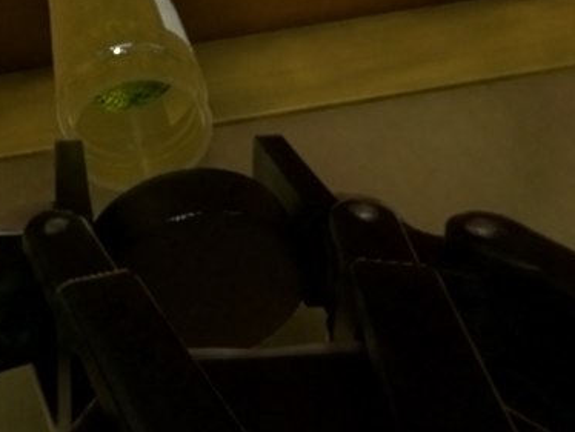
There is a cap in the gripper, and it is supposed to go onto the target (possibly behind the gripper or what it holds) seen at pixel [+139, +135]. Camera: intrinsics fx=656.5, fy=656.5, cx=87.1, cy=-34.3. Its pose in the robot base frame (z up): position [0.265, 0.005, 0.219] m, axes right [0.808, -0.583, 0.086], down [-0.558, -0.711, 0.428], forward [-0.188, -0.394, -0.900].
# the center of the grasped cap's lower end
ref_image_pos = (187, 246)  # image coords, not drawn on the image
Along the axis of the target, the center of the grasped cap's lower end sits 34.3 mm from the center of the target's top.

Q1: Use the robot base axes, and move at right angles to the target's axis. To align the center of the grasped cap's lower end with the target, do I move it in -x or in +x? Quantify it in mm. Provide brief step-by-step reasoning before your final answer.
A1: Move right ≈ -4.3 mm, along [0.93, -0.38, 0.00]
Move away from the camera ≈ -2.7 mm, along [-0.38, -0.93, 0.00]
x: -4.3 × 0.93 + -2.7 × -0.38 = -3.0 mm
=> -x, 3.0 mm
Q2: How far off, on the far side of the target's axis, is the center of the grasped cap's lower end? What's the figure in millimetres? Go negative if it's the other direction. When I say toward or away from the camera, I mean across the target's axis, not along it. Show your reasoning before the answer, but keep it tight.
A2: Leading end at (187, 246), target at (139, 135)
Gap along the axis ≈ 34.3 mm
Pushed straight on, it lands at (157, 139)
Its miss has a component of 8.1 px away from the camera
Scale that way ≈ 3.01 px/mm
Offset = 8.1 / 3.01 = 2.7 mm
=> 2.7
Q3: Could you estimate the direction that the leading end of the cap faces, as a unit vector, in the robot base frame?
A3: [0.00, 0.01, -1.00]
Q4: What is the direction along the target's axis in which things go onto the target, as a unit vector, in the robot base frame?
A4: [0.00, 0.00, -1.00]
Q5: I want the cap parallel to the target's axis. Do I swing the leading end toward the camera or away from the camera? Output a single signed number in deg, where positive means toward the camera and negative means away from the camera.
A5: 0
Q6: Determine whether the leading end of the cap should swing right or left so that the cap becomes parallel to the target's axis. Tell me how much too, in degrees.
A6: 0 degrees
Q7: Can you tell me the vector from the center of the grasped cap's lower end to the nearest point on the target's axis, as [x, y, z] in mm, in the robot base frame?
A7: [-3.0, 4.1, 0.0]
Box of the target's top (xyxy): [65, 73, 213, 191]
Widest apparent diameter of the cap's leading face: 208 px
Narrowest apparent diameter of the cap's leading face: 145 px
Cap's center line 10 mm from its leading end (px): (198, 287)
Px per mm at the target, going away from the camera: 3.0
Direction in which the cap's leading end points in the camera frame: [-0.09, -0.43, 0.90]
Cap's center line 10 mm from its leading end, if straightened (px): (198, 287)
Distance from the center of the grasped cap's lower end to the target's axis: 5.1 mm
